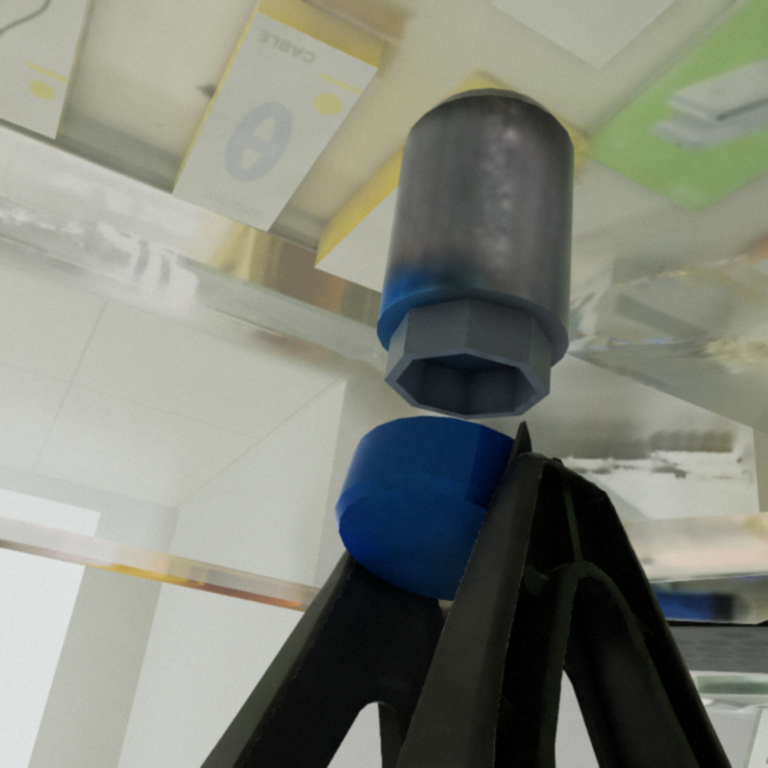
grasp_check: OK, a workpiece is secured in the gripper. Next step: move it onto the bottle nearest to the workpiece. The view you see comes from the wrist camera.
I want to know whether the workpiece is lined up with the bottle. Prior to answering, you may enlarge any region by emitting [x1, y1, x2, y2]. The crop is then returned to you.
[240, 310, 550, 620]
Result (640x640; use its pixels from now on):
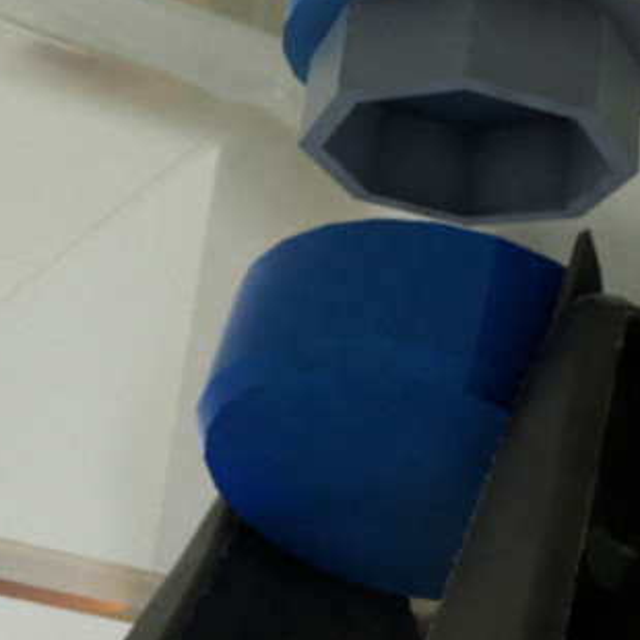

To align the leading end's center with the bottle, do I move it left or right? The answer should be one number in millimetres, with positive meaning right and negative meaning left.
0.6

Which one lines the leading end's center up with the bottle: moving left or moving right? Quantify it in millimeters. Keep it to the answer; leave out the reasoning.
right, 0.6 mm

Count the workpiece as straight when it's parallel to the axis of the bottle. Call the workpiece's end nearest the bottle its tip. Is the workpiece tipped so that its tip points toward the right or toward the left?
Its tip points toward the right.

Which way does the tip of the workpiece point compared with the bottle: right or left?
Right

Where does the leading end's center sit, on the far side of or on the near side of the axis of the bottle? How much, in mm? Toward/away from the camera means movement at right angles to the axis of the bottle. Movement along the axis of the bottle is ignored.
far side, 4.9 mm

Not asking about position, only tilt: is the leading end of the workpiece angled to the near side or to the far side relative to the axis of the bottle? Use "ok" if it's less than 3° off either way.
far side
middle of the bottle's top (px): (464, 160)
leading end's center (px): (437, 358)
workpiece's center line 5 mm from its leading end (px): (421, 426)
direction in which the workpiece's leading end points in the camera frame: [0.24, -0.72, 0.64]
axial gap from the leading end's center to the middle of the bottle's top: 11.2 mm
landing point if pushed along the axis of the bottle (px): (452, 192)
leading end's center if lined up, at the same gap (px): (449, 332)
